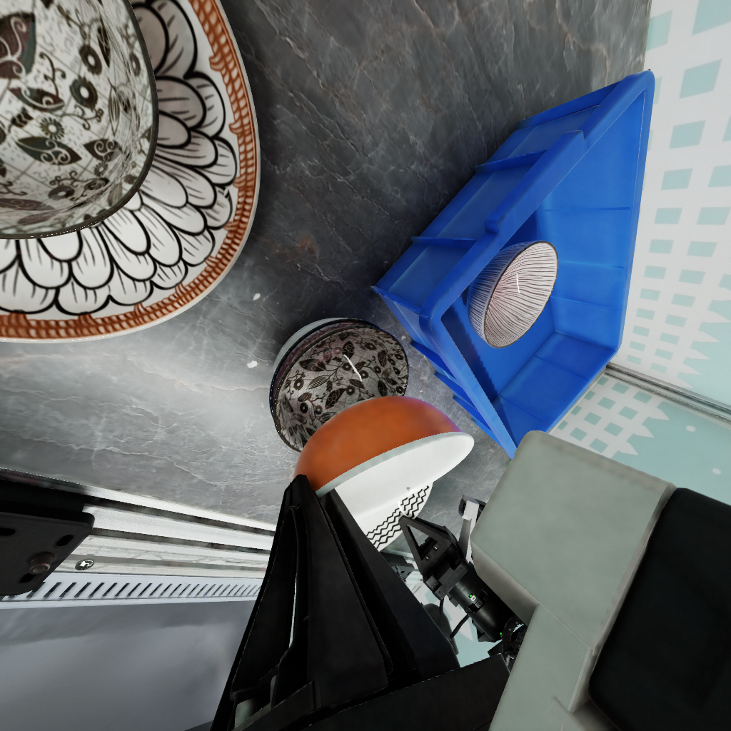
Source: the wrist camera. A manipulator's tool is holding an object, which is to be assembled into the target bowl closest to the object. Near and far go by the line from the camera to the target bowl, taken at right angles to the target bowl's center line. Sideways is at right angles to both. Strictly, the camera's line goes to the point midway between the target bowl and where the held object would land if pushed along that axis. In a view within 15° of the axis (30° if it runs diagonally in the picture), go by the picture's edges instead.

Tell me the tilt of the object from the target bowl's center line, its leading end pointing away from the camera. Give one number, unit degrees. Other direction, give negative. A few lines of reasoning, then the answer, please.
If it were straight, the object would be seen about 49° from end-on
It's seen about 65° from end-on
Its tail end leans 65 - 49 = 16° away from the camera, so its leading end points towards the camera
Answer: -16
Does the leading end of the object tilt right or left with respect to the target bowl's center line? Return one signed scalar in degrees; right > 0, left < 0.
15
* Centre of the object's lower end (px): x=359, y=419
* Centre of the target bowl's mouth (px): x=349, y=396
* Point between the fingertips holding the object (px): x=307, y=486
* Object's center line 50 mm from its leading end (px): x=389, y=489
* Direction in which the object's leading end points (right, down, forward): [-0.38, -0.73, 0.57]
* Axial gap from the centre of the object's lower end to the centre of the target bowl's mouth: 26.0 mm
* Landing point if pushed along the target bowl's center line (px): x=342, y=400
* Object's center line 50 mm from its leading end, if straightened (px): x=401, y=470
